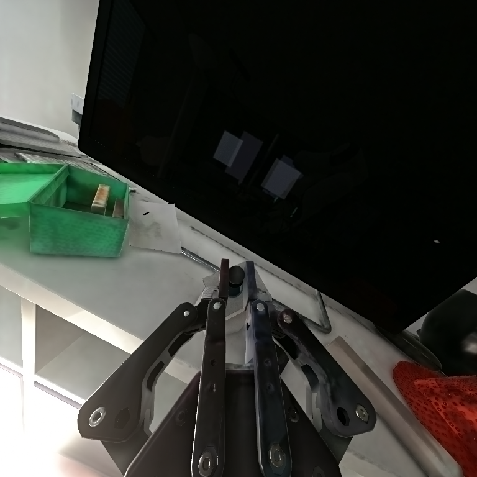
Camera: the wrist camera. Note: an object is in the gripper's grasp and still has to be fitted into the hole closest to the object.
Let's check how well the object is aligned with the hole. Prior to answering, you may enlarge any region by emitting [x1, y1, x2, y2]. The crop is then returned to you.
[170, 230, 270, 330]
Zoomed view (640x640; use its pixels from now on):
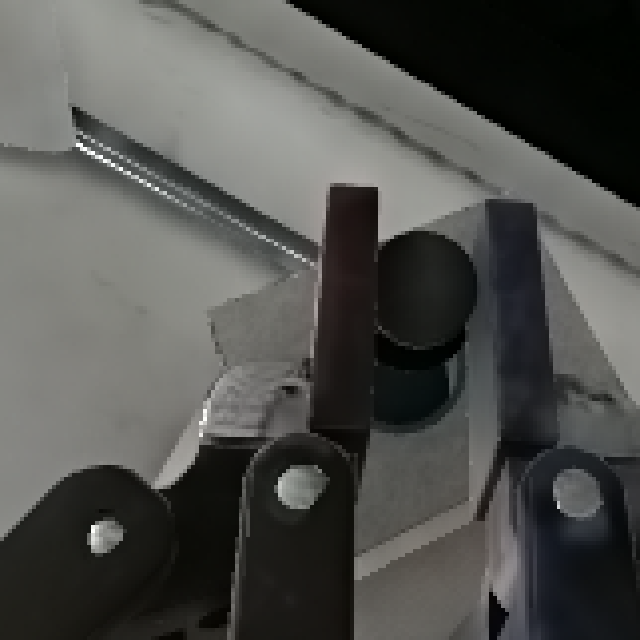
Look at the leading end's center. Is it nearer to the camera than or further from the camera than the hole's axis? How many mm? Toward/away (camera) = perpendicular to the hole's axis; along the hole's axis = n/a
further, 3.3 mm
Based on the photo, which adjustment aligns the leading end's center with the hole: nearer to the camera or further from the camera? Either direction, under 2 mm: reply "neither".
nearer
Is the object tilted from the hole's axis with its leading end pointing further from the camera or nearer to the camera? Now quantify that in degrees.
further, 12°
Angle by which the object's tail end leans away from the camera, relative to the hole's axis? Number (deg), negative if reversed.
-12
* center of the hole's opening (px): (398, 363)
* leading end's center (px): (412, 307)
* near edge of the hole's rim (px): (387, 424)
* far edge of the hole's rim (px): (409, 306)
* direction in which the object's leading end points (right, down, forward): [-0.09, 0.38, 0.92]
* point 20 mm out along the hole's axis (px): (405, 323)
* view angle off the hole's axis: 17°
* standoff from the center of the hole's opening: 18.8 mm
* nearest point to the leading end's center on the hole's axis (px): (405, 326)
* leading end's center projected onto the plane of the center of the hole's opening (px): (405, 345)
